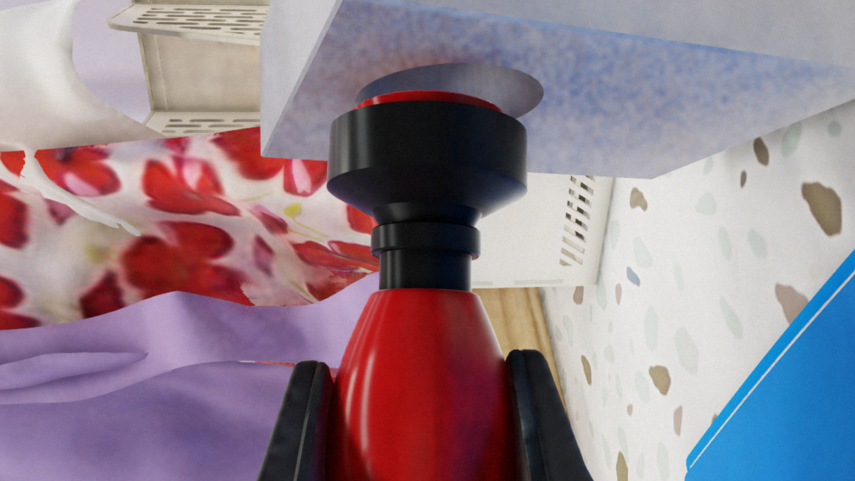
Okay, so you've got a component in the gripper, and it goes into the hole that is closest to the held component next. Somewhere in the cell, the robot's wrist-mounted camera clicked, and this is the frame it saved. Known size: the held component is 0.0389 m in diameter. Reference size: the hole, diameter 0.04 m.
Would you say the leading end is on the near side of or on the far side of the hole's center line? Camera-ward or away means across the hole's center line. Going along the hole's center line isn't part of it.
near side

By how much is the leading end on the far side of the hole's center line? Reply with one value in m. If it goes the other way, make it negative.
-0.0086

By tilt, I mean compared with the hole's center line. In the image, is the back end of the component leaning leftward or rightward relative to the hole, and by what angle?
Leftward, 4°

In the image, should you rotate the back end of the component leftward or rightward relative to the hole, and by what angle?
Rightward, 4°

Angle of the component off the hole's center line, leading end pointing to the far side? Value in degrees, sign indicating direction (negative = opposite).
0

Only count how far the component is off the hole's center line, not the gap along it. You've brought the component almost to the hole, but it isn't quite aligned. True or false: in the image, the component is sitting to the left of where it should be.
True

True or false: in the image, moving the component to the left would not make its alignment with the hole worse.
False

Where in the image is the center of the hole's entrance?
(448, 102)

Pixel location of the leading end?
(428, 118)

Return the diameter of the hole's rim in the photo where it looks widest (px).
189 px

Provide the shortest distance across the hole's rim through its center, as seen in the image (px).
69 px

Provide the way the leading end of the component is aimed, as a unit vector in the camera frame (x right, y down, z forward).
[0.02, -0.98, 0.18]

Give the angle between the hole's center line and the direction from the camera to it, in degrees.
69°

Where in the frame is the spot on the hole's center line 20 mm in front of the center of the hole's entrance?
(454, 193)

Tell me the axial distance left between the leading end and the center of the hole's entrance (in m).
0.0064 m

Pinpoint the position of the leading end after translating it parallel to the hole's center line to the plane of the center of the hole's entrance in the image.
(426, 88)

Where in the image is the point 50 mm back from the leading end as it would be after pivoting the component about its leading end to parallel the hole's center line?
(441, 373)
